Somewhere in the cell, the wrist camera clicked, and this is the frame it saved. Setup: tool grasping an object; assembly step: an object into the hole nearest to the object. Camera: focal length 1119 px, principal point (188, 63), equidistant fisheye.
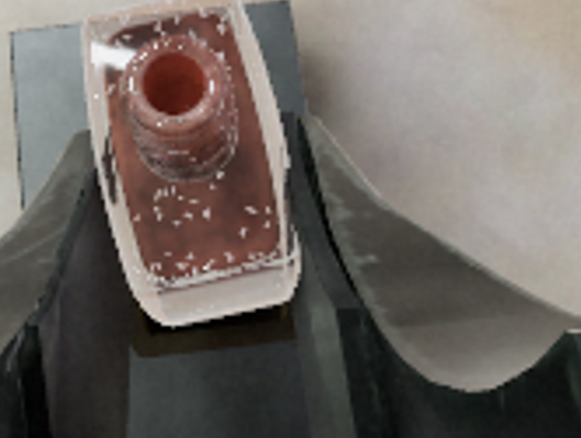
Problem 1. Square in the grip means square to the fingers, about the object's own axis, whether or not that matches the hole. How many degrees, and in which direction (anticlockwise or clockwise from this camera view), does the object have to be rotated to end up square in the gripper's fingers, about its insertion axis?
8°, clockwise
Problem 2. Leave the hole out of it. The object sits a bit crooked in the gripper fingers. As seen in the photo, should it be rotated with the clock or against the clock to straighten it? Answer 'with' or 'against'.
with
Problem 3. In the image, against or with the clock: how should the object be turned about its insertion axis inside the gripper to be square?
with the clock
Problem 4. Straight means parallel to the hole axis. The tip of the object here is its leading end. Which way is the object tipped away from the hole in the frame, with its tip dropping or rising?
dropping
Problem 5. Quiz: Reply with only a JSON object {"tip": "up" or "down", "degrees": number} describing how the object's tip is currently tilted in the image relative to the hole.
{"tip": "down", "degrees": 3}
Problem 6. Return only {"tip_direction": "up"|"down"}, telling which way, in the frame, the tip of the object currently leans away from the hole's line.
{"tip_direction": "down"}
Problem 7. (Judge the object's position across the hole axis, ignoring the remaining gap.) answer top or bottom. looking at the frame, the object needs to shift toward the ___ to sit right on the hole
top
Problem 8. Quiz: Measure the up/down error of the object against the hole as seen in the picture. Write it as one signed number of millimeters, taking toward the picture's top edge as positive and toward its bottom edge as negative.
-1.9 mm
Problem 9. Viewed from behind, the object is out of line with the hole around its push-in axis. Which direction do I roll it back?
Clockwise
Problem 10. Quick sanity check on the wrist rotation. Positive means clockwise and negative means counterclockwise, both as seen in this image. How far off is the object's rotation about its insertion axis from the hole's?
-5°
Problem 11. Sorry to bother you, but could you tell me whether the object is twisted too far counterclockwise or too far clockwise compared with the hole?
Counterclockwise
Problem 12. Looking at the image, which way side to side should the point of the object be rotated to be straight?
Left
